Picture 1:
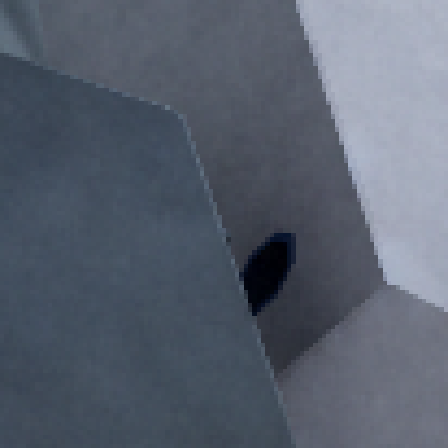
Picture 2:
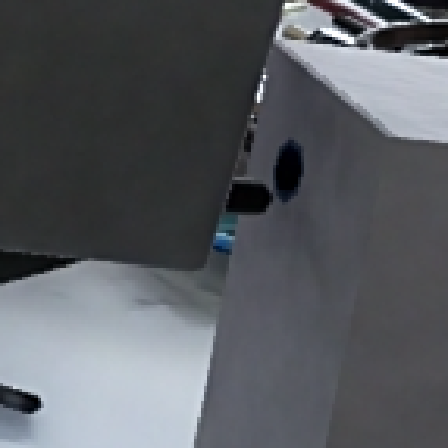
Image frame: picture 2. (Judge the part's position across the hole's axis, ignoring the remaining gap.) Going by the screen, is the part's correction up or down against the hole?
The correction is up on the screen.
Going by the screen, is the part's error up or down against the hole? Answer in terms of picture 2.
The error is down on the screen.
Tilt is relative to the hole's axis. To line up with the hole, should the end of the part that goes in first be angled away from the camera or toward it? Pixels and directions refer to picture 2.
toward
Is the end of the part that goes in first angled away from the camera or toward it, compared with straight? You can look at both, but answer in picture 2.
away
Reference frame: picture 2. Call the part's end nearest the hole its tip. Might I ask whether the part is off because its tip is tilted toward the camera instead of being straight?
No
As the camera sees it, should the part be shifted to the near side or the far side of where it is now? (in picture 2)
the far side
